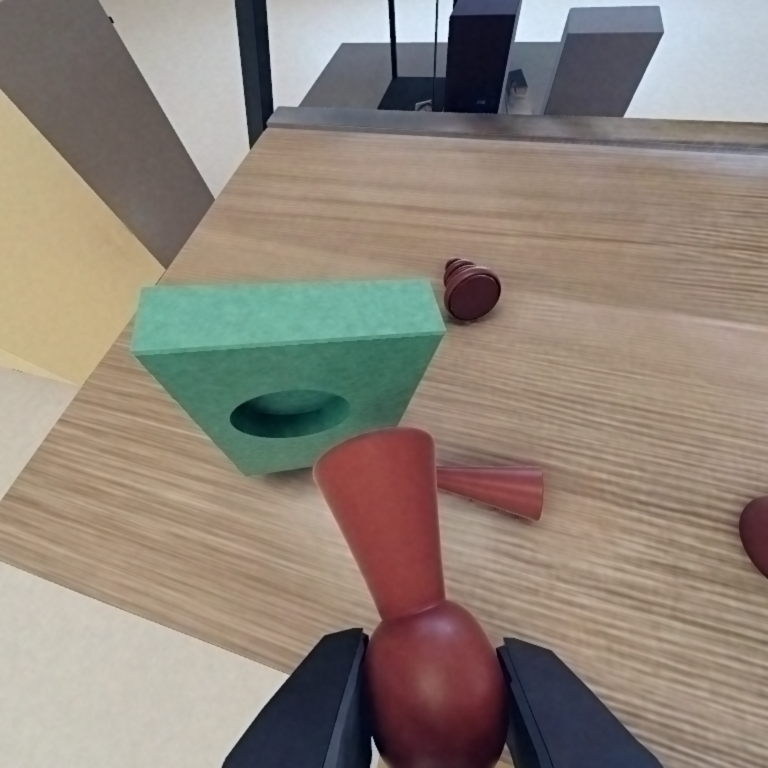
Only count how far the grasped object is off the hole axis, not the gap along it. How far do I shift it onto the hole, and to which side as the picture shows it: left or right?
24 mm to the left
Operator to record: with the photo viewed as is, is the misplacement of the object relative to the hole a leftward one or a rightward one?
Rightward
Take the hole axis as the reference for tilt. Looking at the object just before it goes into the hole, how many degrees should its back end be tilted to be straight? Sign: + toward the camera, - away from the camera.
-6°
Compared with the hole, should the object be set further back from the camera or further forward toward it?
Further back
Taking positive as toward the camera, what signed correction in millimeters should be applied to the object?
-7 mm
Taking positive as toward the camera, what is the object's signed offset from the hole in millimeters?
+7 mm
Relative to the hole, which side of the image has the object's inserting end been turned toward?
Left
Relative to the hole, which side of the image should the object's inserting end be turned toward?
Right
